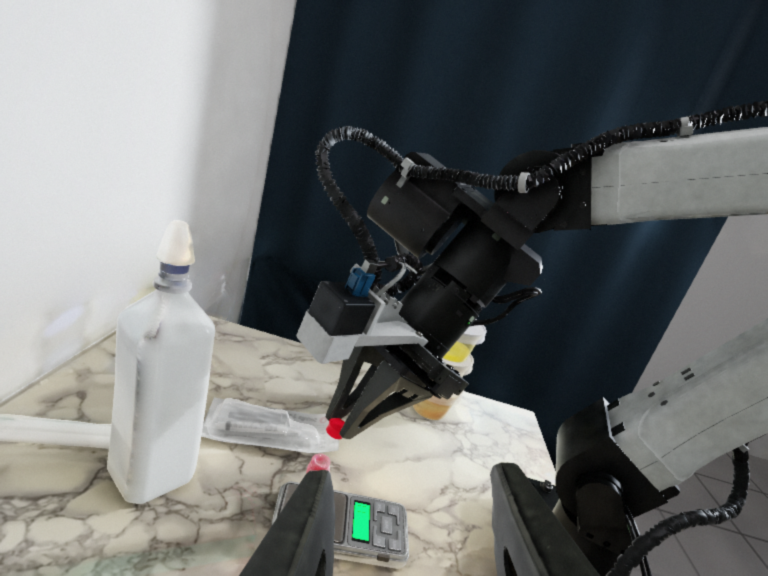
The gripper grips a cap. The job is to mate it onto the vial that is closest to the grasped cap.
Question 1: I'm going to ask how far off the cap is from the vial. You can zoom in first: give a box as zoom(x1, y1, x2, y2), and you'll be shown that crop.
zoom(280, 390, 380, 490)
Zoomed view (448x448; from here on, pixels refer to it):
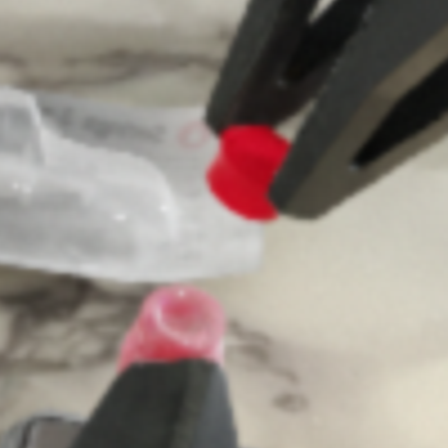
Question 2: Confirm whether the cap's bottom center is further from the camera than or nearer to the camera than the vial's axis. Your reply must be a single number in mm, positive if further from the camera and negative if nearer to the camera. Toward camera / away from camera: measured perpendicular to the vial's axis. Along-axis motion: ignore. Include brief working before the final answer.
Bottom at (243, 191), vial at (184, 313)
Gap along the axis ≈ 19.5 mm
Pushed straight on, it lands at (220, 272)
Its miss has a component of 48.7 px further from the camera
Scale that way ≈ 3.82 px/mm
Offset = 48.7 / 3.82 = 12.7 mm
=> +12.7
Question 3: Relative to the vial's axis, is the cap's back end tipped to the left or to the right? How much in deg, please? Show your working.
Bottom at (243, 191)
10 mm back along its center line: (269, 150)
If it were straight, that would be at (255, 148)
The difference has a component of 13.1 px to the right
At about 5.4 px/mm, that's 13.1 / 5.4 = 2.4 mm
Its back end leans asin(2.4 / 10) = 14° that way, so its bottom points to the left
=> Right, 14 deg
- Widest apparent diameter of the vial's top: 85 px
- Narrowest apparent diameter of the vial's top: 61 px
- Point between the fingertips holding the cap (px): (256, 170)
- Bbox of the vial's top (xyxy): [142, 282, 226, 345]
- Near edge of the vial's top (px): (175, 344)
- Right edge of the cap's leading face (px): (281, 211)
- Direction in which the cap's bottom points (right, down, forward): [-0.50, 0.84, 0.23]
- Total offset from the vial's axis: 13.5 mm
